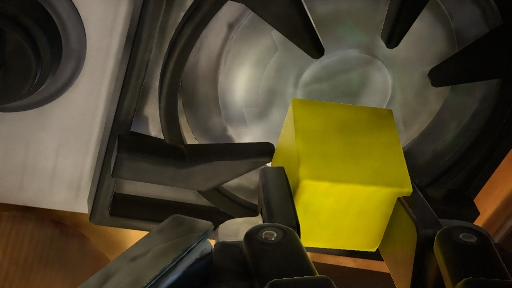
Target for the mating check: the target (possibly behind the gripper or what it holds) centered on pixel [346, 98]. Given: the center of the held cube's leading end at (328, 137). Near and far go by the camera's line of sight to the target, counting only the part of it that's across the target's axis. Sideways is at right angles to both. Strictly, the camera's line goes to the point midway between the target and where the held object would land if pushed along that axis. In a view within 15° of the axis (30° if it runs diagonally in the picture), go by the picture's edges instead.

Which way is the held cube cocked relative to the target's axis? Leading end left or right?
right
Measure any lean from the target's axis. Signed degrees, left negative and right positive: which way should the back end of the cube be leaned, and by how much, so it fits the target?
+10.1°
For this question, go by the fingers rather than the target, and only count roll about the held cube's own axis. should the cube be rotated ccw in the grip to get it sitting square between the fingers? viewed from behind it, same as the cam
yes
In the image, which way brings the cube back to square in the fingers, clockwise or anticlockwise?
anticlockwise
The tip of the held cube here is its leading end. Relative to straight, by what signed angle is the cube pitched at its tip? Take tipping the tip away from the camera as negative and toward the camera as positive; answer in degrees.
+6.1°
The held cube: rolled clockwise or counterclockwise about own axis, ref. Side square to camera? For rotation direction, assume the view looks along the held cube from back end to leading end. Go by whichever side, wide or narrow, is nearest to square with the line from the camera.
clockwise
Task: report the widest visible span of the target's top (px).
94 px
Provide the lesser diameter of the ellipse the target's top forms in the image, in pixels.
73 px
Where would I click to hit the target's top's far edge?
(359, 130)
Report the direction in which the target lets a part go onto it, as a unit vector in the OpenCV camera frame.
[-0.15, -0.62, 0.77]
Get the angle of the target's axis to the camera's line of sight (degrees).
38.5°
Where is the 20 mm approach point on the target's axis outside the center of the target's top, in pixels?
(364, 137)
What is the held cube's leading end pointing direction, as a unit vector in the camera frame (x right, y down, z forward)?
[-0.03, -0.75, 0.66]
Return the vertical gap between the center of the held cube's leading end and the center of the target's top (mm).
16.0 mm
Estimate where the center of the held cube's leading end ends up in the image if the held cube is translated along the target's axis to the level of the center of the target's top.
(316, 106)
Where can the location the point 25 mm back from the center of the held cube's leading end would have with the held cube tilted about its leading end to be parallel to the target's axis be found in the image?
(352, 195)
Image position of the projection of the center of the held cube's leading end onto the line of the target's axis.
(360, 128)
